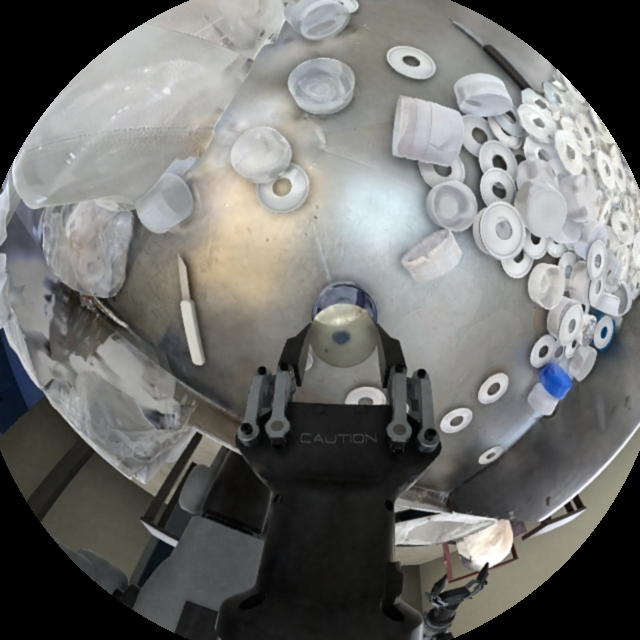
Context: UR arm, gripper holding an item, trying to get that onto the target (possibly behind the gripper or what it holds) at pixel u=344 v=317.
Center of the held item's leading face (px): [343, 336]
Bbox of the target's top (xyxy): [311, 285, 377, 346]
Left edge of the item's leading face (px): [309, 335]
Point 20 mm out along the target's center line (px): [344, 325]
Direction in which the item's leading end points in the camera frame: [0.11, -0.31, 0.95]
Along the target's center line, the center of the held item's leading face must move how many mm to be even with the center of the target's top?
Can't tell exactly at this size: roughly 11 to 34 mm. A closer look would help.
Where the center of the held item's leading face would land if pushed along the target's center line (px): [343, 323]
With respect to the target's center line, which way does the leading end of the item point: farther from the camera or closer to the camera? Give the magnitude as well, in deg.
Farther, 3.6 deg
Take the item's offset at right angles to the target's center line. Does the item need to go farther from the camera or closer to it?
Closer to the camera, by 6 mm.
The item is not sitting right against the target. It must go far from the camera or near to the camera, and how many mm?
Near to the camera, by 6 mm.
